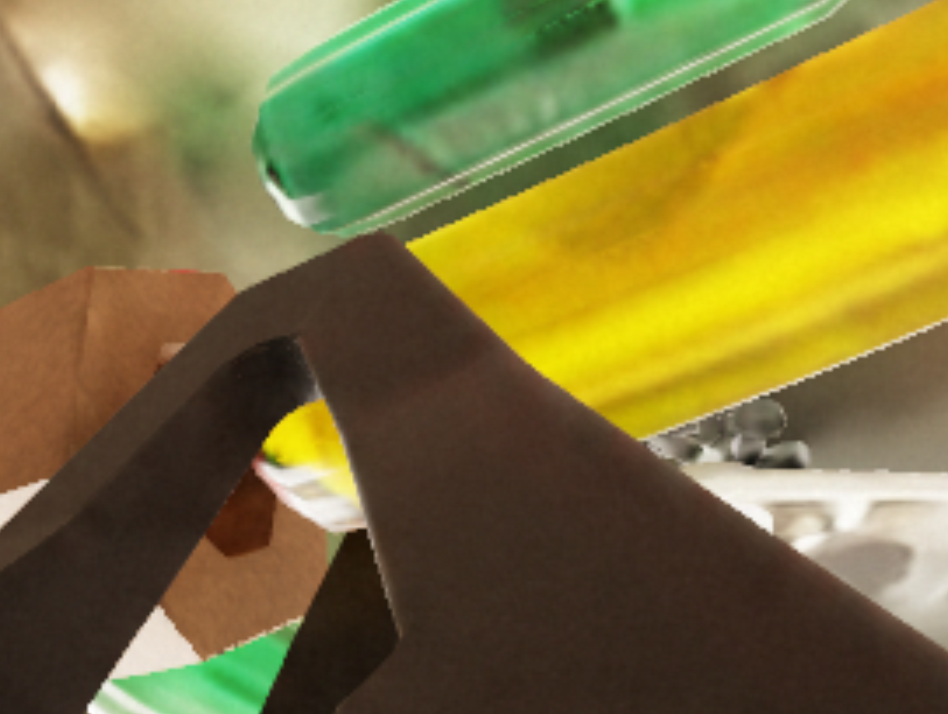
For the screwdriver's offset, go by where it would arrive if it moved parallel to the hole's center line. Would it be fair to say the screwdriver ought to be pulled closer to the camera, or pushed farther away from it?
pushed

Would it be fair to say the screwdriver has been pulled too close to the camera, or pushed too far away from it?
pulled
